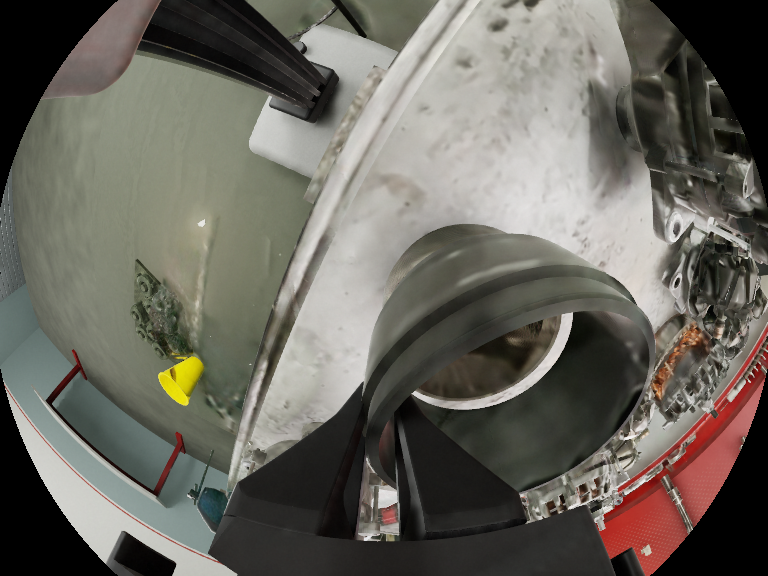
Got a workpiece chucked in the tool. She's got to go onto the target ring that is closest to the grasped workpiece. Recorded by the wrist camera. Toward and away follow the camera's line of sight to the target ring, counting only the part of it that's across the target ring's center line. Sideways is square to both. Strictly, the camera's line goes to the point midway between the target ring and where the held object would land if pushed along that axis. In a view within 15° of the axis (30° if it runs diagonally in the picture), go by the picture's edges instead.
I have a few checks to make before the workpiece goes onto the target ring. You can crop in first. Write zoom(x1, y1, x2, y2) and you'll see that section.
zoom(210, 166, 620, 576)
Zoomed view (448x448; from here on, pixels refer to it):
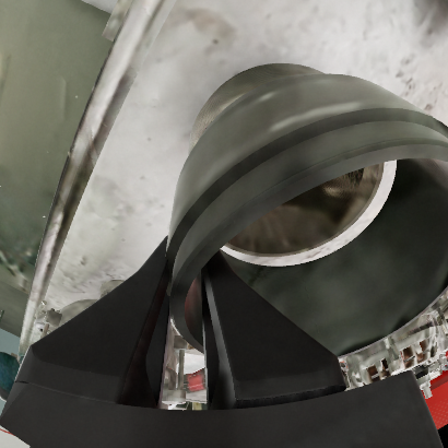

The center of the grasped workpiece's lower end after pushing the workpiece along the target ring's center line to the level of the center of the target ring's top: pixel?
(295, 175)

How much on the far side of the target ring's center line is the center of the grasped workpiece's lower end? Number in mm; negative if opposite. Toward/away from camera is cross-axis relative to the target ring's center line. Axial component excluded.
-11.1

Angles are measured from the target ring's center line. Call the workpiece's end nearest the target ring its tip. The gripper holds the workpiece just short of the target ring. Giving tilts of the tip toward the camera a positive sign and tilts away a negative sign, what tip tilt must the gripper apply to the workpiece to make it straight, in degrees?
+4°

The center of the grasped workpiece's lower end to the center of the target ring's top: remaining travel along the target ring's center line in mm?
14.1 mm

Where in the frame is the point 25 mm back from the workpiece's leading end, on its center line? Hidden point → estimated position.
(318, 226)

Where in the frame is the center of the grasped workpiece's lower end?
(303, 192)

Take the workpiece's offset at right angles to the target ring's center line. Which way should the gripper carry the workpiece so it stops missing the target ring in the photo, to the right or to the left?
It should carry it to the left.

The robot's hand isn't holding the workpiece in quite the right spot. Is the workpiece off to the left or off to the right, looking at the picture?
It's off to the right.

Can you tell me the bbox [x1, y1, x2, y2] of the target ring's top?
[191, 93, 385, 257]

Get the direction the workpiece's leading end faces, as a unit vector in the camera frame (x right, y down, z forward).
[0.04, -0.40, 0.91]

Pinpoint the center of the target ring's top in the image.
(295, 192)

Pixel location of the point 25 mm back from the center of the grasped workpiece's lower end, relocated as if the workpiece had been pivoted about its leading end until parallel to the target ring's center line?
(318, 229)

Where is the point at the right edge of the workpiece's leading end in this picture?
(402, 140)
